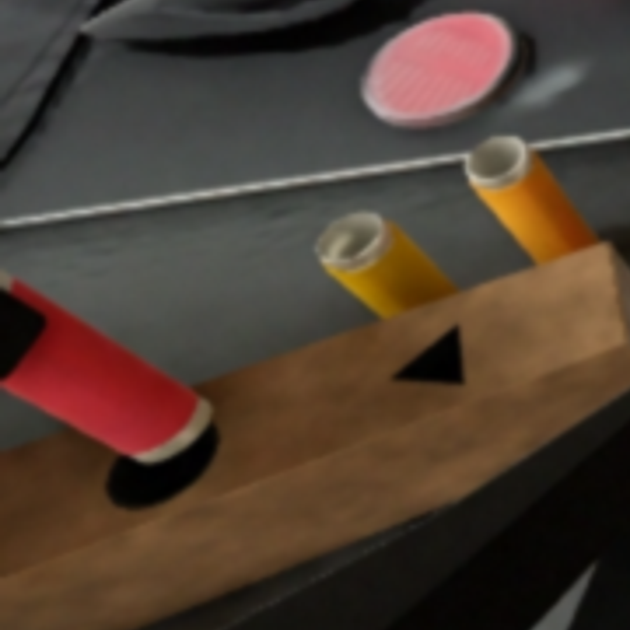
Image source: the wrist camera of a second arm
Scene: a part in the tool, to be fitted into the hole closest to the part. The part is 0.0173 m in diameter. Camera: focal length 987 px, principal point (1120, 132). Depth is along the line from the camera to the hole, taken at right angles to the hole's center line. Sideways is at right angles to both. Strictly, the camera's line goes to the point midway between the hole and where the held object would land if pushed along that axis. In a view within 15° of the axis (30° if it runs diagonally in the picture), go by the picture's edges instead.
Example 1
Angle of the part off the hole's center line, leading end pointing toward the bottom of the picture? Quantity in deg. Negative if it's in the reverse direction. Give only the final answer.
2
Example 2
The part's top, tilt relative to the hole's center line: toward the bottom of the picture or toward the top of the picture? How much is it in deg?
2 degrees up
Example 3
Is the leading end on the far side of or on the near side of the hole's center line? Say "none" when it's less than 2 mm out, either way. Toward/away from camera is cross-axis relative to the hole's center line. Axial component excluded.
none
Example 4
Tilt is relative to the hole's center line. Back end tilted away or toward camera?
away
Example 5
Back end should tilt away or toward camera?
toward
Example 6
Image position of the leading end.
(175, 431)
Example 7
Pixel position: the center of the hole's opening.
(163, 461)
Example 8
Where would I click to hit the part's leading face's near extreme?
(195, 441)
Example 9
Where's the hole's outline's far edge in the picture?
(132, 445)
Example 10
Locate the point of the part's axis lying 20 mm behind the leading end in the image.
(104, 389)
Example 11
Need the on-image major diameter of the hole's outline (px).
117
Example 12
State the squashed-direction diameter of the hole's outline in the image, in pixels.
64
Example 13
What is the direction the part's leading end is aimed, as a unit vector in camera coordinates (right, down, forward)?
[0.16, 0.70, 0.70]
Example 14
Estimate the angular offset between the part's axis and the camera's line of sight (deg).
58
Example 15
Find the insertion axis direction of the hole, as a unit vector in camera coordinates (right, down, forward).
[-0.02, 0.63, 0.78]
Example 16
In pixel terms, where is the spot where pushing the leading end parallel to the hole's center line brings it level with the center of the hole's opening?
(188, 438)
